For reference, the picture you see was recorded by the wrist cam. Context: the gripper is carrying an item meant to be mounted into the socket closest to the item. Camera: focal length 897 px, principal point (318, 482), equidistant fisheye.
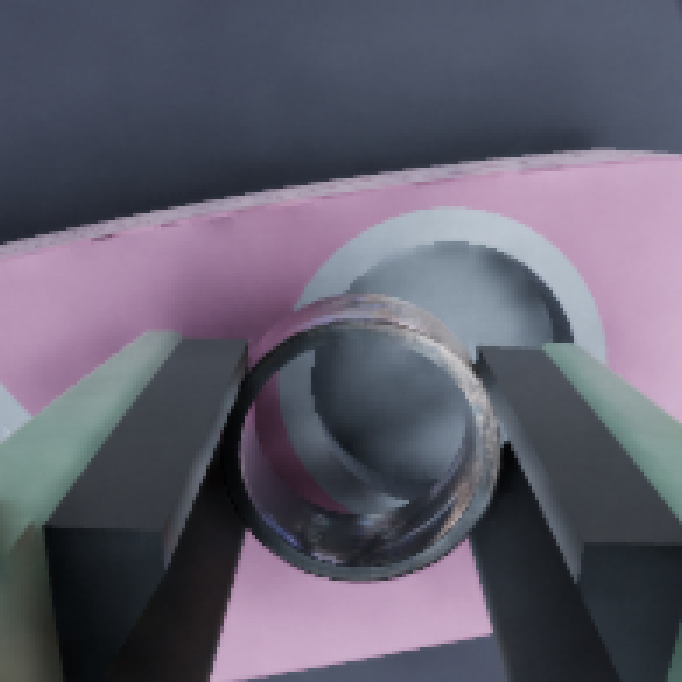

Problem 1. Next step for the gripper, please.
Tilt the item's tail end 7° right, pivoting on its leading end. Move the item 11 mm right and 3 mm up in the image. Then slide it straight in.
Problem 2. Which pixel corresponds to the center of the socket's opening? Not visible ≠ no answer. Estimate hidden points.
(448, 378)
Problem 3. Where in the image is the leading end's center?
(360, 416)
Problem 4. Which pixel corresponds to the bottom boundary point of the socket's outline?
(442, 505)
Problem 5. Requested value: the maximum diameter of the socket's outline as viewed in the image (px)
271 px
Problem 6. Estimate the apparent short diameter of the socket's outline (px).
256 px
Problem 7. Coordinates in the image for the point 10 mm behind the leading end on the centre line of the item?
(361, 444)
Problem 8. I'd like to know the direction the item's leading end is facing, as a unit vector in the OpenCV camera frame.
[0.04, -0.37, 0.93]
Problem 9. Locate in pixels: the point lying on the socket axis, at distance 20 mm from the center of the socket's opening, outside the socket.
(493, 428)
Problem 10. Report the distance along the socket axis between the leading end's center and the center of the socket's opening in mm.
4 mm
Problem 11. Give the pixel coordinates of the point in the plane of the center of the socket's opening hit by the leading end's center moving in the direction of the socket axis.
(356, 407)
